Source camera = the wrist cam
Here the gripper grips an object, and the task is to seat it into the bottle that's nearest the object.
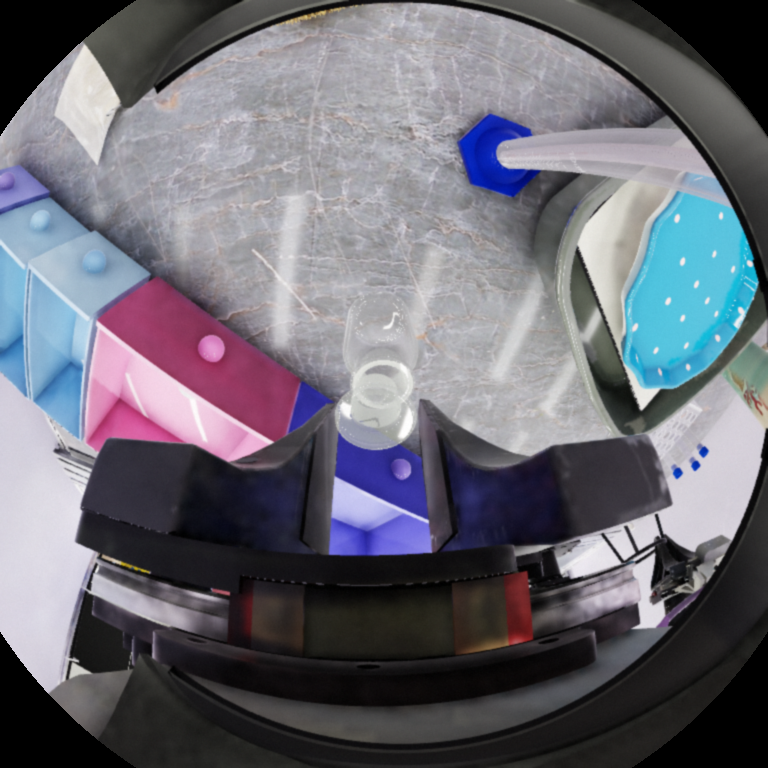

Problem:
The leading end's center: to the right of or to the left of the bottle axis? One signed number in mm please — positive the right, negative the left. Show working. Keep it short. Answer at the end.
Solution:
Leading end at (375, 392), bottle at (383, 385)
Gap along the axis ≈ 2.1 mm
Pushed straight in, it lands at (375, 389)
Its miss has a component of 7.8 px to the left
Scale that way ≈ 1.92 px/mm
Offset = 7.8 / 1.92 = 4.1 mm
Final answer: -4.1
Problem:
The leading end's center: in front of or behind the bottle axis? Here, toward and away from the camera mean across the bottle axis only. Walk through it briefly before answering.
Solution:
Leading end at (375, 392), bottle at (383, 385)
Gap along the axis ≈ 2.1 mm
Pushed straight in, it lands at (375, 389)
Its miss has a component of 3.7 px away from the viewer
Scale that way ≈ 1.52 px/mm
Offset = 3.7 / 1.52 = 2.4 mm
Final answer: Behind
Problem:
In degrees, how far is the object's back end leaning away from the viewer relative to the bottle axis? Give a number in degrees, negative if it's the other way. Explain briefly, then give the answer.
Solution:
Leading end at (375, 392)
20 mm back along its center line: (375, 416)
If it were straight, that would be at (376, 418)
The difference has a component of 2.3 px toward the viewer
At about 1.56 px/mm, that's 2.3 / 1.56 = 1.5 mm
Its back end leans asin(1.5 / 20) = 4° that way, so its leading end points away from the viewer
Final answer: -4
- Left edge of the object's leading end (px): (353, 392)
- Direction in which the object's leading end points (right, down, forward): [-0.03, -0.54, 0.84]
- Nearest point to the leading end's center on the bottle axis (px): (383, 387)
